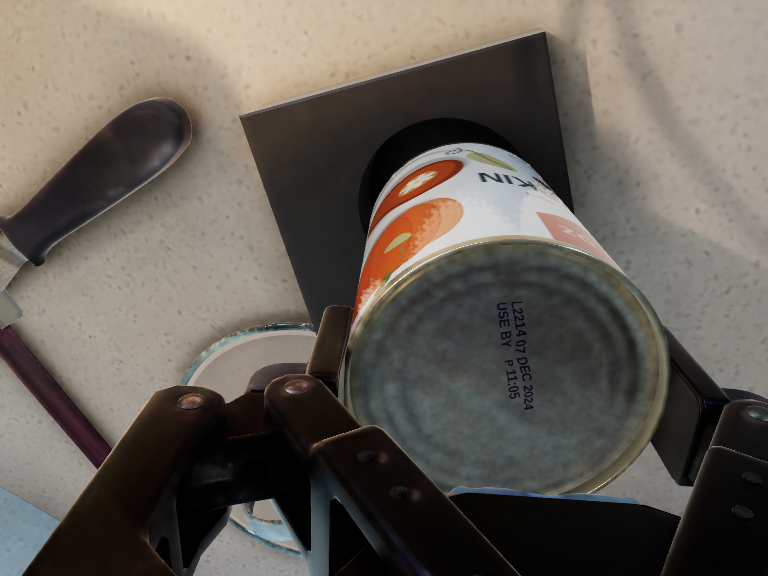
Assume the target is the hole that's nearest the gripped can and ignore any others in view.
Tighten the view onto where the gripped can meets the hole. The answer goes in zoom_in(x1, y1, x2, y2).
zoom_in(180, 20, 650, 490)
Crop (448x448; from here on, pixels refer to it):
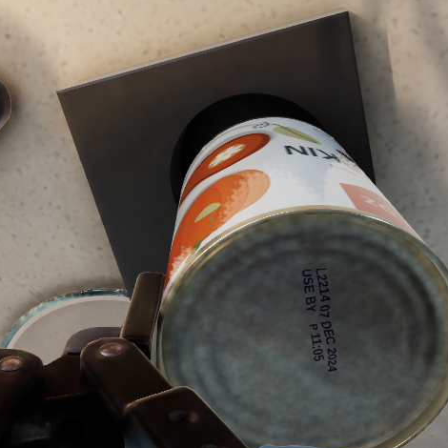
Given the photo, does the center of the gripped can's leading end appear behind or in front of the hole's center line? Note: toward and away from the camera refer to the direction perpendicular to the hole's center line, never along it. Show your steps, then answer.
Leading end at (269, 206), hole at (252, 179)
Gap along the axis ≈ 20.5 mm
Pushed straight in, it lands at (271, 190)
Its miss has a component of 7.2 px away from the viewer
Scale that way ≈ 2.17 px/mm
Offset = 7.2 / 2.17 = 3.3 mm
Final answer: behind
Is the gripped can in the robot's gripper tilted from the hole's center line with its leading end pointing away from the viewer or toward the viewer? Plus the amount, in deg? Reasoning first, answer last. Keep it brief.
Leading end at (269, 206)
50 mm back along its center line: (282, 254)
If it were straight, that would be at (261, 258)
The difference has a component of 7.6 px toward the viewer
At about 2.71 px/mm, that's 7.6 / 2.71 = 2.8 mm
Its back end leans asin(2.8 / 50) = 3° that way, so its leading end points away from the viewer
Final answer: away, 3°
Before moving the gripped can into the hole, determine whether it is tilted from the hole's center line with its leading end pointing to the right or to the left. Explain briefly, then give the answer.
Leading end at (269, 206)
50 mm back along its center line: (282, 254)
If it were straight, that would be at (261, 258)
The difference has a component of 19.2 px to the right
At about 3.02 px/mm, that's 19.2 / 3.02 = 6.4 mm
Its back end leans asin(6.4 / 50) = 7° that way, so its leading end points to the left
Final answer: left
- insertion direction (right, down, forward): [0.17, -0.42, 0.89]
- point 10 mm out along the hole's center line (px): (250, 186)
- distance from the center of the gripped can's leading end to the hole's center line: 9.8 mm
